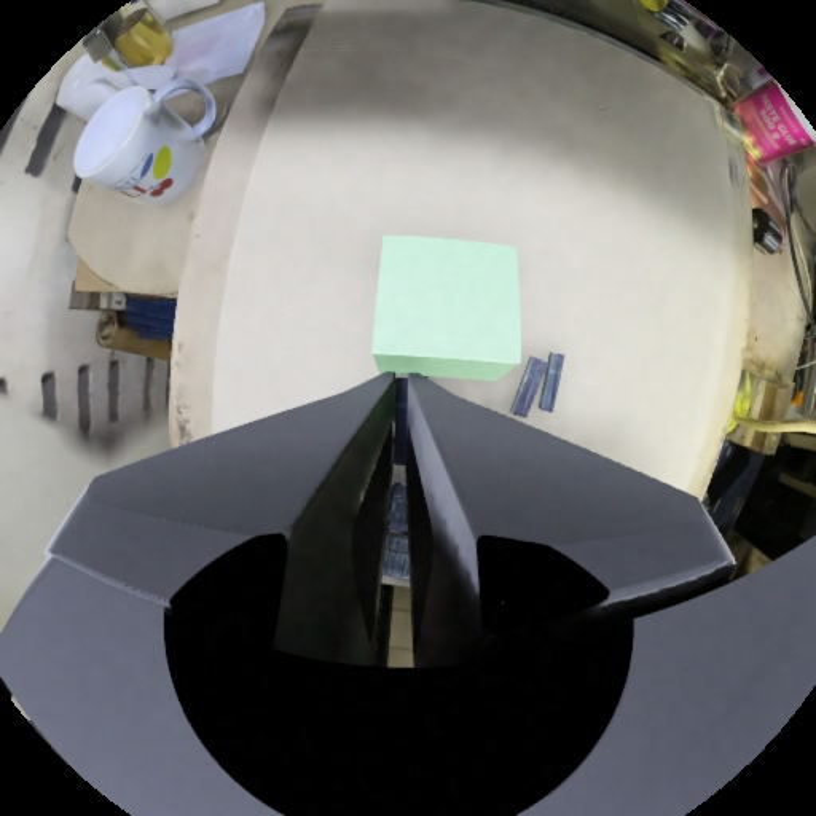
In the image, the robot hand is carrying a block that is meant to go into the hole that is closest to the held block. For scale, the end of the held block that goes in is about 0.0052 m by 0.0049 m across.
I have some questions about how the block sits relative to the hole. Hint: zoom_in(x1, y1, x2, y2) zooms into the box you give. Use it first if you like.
zoom_in(310, 350, 470, 510)
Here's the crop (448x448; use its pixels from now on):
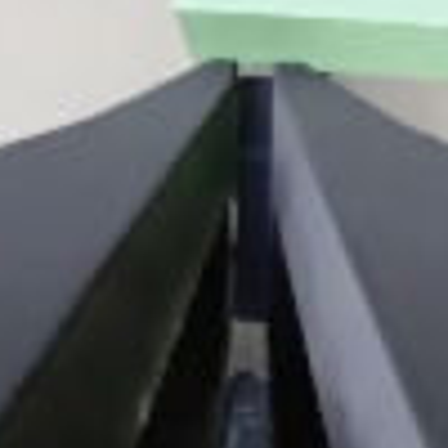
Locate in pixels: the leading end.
[255, 81]
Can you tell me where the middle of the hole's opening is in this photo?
[259, 55]
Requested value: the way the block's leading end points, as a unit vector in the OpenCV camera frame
[-0.04, -0.99, 0.12]
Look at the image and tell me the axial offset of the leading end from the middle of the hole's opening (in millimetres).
3.2 mm
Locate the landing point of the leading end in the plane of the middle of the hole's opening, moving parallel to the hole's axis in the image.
[257, 49]
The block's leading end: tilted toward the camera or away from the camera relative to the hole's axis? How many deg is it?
Away, 1°
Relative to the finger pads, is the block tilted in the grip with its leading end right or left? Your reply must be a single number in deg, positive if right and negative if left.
-4
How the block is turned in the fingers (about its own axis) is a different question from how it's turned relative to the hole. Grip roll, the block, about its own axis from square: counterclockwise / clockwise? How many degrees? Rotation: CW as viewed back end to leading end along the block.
Can't tell exactly from this view: somewhere between 15° clockwise and 24° counterclockwise. A closer look or another angle would help.
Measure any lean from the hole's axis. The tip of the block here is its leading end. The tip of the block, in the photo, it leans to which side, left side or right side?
left
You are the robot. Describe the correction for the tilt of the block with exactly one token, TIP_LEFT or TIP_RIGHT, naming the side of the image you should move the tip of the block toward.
TIP_RIGHT
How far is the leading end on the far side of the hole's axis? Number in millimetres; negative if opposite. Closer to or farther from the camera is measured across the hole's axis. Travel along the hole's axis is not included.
-2.8
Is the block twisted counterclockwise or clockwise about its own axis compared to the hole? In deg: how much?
Can't tell exactly from this view: probably between 34° clockwise and 6° counterclockwise. I'd look again from closer, or from another side.
